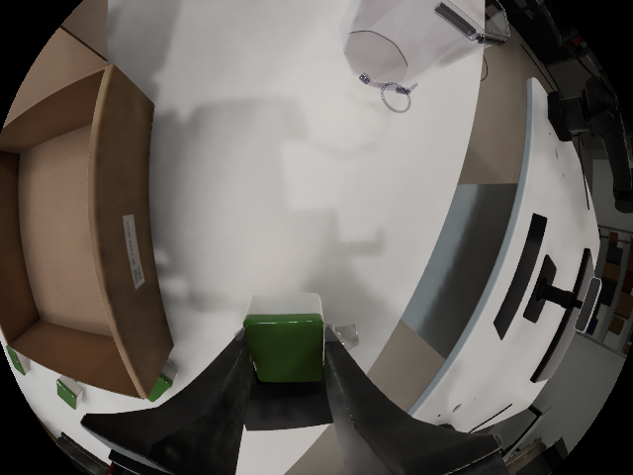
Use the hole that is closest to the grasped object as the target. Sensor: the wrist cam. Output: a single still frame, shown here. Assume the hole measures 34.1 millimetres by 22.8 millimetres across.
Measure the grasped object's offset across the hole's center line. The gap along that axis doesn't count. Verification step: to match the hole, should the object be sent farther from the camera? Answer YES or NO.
YES

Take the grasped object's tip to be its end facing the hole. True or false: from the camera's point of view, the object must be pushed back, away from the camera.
True

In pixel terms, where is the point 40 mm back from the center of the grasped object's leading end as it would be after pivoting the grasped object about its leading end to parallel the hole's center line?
(286, 303)

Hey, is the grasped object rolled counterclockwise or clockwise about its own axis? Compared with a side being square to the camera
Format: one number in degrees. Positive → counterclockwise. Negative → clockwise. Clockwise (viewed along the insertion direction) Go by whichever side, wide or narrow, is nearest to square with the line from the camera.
-7

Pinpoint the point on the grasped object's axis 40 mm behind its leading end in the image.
(283, 313)

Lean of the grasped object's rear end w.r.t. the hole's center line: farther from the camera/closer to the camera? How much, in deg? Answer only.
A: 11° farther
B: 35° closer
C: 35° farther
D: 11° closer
D

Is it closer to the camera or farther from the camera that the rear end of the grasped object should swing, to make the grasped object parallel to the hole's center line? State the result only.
farther

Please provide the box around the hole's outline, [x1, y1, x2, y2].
[251, 355, 313, 385]

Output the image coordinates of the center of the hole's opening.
(280, 370)

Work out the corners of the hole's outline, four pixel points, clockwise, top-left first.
(252, 359), (306, 355), (313, 380), (251, 385)

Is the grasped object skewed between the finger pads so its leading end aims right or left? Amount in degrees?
left, 1°

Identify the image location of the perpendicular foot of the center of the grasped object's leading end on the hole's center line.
(280, 361)

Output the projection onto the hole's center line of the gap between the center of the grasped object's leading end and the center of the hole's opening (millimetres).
7.1 mm

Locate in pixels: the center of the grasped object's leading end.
(290, 367)

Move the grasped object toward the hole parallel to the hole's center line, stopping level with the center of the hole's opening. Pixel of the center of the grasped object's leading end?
(291, 376)

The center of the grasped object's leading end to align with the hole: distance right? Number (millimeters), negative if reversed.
-5.6

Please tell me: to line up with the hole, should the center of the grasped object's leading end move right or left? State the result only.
left

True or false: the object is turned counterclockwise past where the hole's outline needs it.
False

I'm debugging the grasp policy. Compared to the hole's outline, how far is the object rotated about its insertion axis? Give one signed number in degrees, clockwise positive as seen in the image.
8°

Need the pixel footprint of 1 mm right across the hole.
1.7

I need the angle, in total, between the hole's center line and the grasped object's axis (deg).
11°
